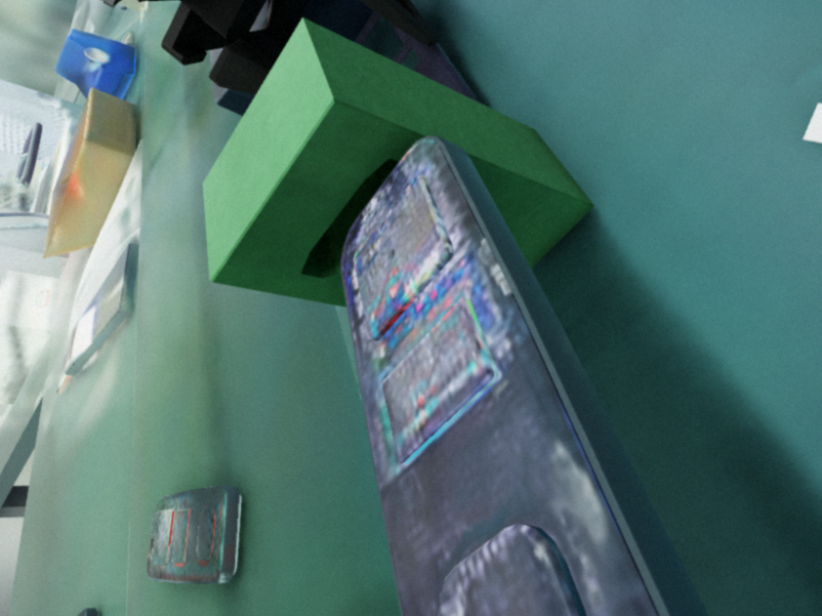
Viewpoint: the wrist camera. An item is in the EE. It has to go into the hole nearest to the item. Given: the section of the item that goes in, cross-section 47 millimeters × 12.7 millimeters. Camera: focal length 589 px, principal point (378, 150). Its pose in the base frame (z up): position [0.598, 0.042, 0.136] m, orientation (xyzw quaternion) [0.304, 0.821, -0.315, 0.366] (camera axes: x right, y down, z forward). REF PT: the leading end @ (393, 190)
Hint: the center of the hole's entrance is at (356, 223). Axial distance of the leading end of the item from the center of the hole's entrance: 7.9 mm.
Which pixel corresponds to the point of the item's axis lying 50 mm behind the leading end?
(445, 351)
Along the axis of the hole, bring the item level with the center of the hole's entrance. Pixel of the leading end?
(385, 171)
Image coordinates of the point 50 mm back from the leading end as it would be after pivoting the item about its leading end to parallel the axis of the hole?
(464, 356)
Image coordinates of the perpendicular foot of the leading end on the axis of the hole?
(362, 243)
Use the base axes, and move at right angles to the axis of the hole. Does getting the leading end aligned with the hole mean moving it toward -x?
No
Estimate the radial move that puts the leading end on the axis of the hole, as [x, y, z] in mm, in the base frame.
[19.9, 0.0, -3.3]
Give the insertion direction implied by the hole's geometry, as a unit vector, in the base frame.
[0.00, -1.00, 0.00]
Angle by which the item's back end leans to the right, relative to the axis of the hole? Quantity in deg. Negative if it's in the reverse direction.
-4
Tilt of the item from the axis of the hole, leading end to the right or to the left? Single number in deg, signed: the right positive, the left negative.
4
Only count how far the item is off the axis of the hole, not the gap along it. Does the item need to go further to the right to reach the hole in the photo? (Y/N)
N
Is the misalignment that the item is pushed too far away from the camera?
No
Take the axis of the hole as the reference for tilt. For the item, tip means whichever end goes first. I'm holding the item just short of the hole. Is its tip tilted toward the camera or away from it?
Away from the camera.
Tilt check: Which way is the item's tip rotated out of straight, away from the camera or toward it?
The tip is rotated 5° away from the camera.
